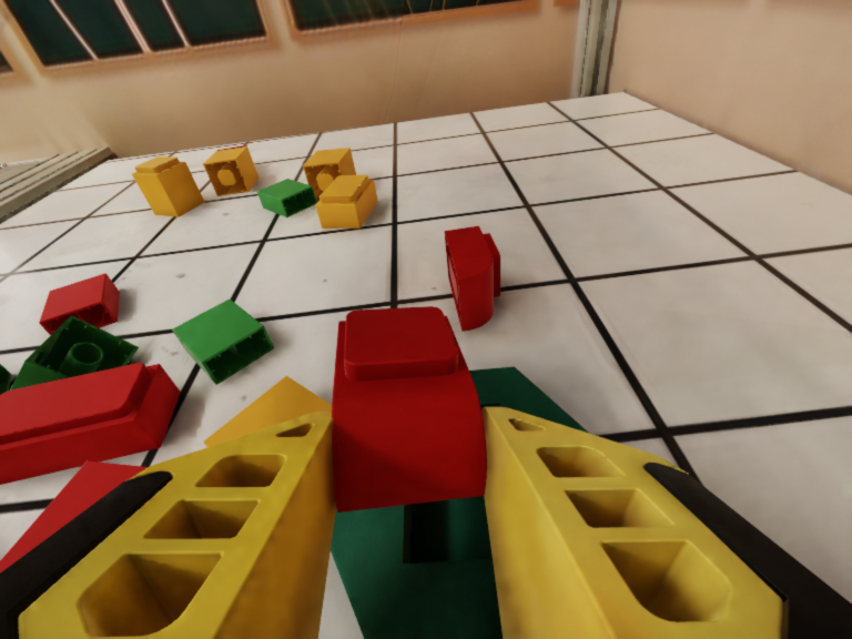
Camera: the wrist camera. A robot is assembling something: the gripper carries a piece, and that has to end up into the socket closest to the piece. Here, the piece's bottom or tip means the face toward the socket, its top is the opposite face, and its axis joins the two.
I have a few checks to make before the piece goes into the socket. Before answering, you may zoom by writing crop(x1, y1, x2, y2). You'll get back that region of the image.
crop(160, 199, 600, 639)
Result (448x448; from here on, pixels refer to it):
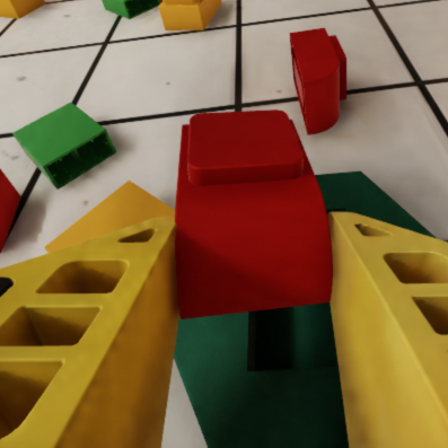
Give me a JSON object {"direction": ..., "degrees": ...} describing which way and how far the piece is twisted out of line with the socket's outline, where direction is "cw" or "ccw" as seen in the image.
{"direction": "ccw", "degrees": 8}
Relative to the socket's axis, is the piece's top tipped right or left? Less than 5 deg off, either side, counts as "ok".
Right
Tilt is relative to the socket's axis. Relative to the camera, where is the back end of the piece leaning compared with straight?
Away from the camera
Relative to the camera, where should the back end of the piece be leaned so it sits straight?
Toward the camera
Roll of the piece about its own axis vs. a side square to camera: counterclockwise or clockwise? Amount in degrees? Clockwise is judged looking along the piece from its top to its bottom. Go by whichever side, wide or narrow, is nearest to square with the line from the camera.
5 deg counterclockwise
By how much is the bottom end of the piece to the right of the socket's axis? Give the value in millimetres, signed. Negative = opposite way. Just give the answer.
-13
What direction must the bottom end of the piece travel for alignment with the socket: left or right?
Right
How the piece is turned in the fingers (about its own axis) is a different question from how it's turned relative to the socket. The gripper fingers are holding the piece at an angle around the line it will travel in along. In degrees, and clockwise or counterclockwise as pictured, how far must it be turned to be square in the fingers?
6 degrees, clockwise
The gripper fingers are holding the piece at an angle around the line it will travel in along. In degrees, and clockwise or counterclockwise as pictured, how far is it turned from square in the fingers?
6 degrees, counterclockwise
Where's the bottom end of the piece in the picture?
(246, 230)
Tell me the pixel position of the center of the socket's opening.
(304, 277)
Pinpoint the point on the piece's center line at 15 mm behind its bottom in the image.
(246, 183)
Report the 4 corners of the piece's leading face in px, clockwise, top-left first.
(187, 179), (289, 172), (331, 302), (179, 319)
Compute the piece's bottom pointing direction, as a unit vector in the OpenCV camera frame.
[-0.02, 0.88, 0.48]
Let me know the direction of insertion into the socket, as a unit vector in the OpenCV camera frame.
[0.11, 0.77, 0.63]
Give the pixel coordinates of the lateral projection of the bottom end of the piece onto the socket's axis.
(298, 225)
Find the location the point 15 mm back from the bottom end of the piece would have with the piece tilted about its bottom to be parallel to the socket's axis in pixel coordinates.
(237, 192)
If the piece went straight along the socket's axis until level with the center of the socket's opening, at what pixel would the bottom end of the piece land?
(259, 281)
